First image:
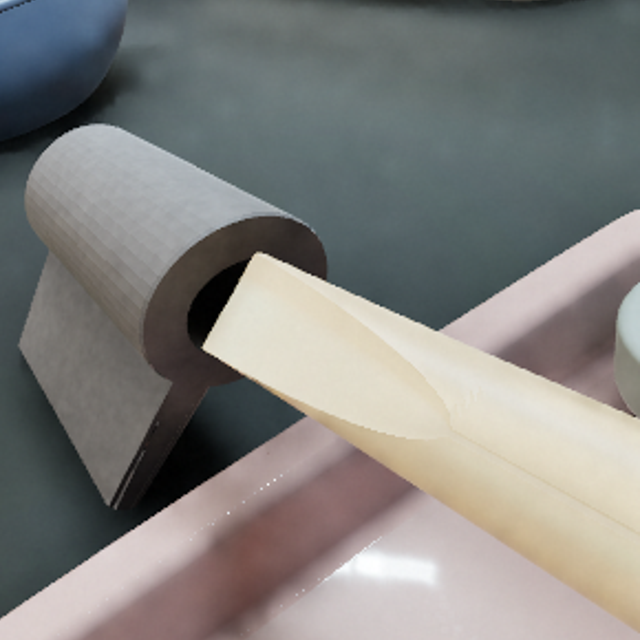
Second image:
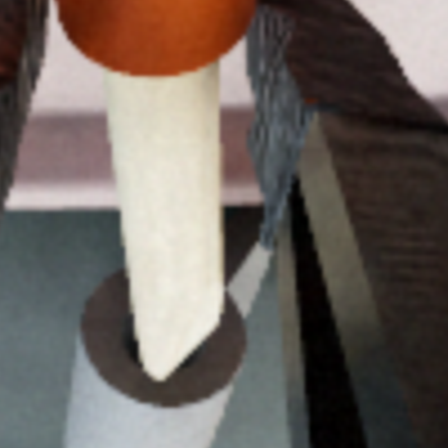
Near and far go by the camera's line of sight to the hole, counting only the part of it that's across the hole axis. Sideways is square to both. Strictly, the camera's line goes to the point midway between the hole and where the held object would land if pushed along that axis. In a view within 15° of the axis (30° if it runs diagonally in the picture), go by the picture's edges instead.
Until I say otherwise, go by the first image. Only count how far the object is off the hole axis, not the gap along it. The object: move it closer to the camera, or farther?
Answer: Farther
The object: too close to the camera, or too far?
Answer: Too close
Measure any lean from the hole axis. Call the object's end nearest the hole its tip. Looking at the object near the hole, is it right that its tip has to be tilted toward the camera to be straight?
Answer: No
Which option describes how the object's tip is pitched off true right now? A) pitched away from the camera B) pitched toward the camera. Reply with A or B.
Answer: B
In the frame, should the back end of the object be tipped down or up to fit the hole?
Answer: down
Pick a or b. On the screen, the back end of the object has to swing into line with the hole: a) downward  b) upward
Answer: a
